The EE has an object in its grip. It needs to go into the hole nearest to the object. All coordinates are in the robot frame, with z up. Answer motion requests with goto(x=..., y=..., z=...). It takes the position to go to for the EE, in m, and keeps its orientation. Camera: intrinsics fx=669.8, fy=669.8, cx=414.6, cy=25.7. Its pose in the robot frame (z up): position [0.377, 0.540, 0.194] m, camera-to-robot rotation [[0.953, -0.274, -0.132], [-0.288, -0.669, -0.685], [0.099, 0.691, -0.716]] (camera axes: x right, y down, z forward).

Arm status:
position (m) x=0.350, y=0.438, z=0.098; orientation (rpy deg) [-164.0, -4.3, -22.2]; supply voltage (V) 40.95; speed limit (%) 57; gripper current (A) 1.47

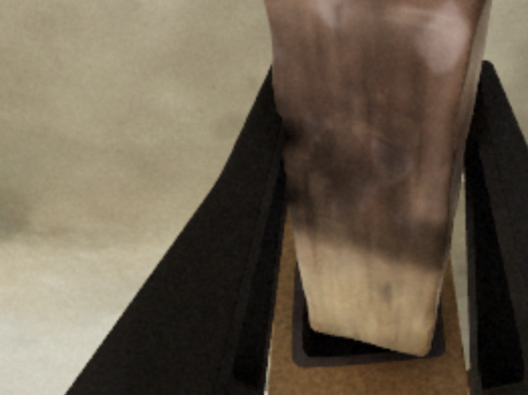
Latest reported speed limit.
57%
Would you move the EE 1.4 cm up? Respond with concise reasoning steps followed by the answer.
Now at x=0.350, y=0.438, z=0.098
Move by x=0.000, y=0.000, z=0.014
x: 0.350 + 0.000 = 0.350
y: 0.438 + 0.000 = 0.438
z: 0.098 + 0.014 = 0.112
Answer: goto(x=0.350, y=0.438, z=0.112)
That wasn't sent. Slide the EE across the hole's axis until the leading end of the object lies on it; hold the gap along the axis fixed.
goto(x=0.346, y=0.439, z=0.098)
